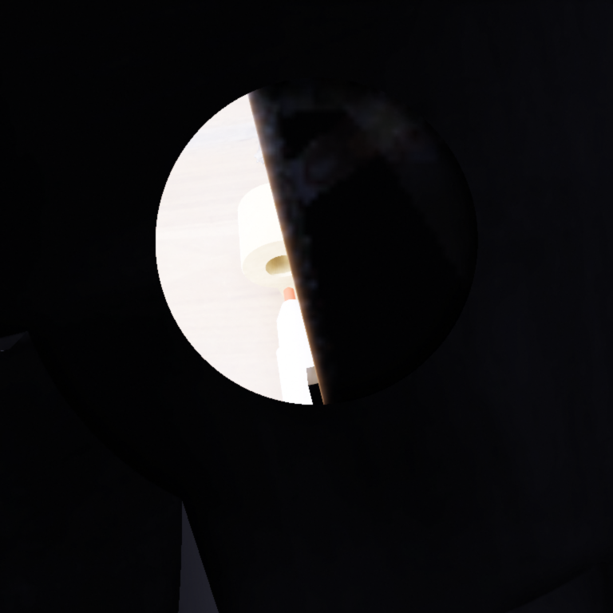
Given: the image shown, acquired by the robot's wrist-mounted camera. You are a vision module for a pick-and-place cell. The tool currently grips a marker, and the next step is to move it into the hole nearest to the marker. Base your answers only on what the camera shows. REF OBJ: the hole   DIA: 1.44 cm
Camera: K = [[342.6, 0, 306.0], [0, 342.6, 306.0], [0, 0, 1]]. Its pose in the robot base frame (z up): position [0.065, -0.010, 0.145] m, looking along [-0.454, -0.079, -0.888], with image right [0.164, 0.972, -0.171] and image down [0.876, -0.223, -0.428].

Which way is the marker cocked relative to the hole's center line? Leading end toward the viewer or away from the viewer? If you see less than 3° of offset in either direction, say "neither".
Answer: neither

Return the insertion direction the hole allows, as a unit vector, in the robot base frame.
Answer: [-1.00, 0.02, 0.00]

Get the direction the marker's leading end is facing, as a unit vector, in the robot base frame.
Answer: [-1.00, -0.01, -0.02]

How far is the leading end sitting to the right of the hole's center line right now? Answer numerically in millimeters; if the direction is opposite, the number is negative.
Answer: 0.4

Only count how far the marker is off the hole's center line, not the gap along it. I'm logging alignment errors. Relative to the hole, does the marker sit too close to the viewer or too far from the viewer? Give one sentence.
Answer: It sits too far from the viewer.

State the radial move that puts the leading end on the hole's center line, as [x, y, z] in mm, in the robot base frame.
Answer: [0.0, 1.1, 9.6]

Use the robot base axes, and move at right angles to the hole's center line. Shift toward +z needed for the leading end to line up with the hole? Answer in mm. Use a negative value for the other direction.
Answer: 9.6

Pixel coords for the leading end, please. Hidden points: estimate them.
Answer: (287, 286)

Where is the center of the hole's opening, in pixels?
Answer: (284, 266)

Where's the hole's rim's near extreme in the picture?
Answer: (282, 255)

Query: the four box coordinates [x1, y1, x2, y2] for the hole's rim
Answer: [265, 255, 302, 276]

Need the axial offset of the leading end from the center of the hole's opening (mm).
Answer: 3.3

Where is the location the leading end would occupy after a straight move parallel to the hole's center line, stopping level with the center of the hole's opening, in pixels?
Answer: (286, 279)
